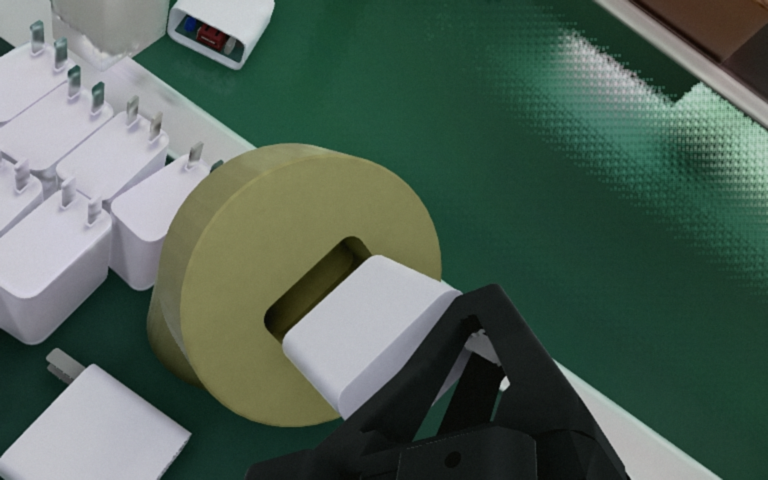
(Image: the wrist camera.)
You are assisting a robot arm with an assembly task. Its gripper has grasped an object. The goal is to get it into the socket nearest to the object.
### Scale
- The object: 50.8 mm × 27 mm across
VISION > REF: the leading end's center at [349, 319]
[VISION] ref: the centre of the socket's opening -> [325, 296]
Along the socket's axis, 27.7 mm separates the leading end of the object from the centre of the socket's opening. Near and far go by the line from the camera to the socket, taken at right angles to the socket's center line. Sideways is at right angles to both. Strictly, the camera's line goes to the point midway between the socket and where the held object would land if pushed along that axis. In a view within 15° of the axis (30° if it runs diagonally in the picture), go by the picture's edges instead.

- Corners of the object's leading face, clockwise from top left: [274, 343], [379, 247], [417, 298], [319, 392]
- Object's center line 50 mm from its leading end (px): [416, 368]
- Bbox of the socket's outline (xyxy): [257, 229, 387, 363]
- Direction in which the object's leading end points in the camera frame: [-0.45, -0.18, 0.88]
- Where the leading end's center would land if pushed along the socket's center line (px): [317, 296]
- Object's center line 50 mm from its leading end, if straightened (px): [425, 376]
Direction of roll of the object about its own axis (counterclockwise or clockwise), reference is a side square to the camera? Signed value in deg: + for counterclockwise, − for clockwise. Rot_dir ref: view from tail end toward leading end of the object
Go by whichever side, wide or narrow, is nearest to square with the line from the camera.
-12.6
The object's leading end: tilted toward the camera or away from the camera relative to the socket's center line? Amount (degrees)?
Away, 5.1 deg
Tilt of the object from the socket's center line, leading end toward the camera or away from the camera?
Away
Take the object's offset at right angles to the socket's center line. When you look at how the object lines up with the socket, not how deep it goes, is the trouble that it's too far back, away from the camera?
No
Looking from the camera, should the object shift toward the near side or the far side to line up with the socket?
Far side
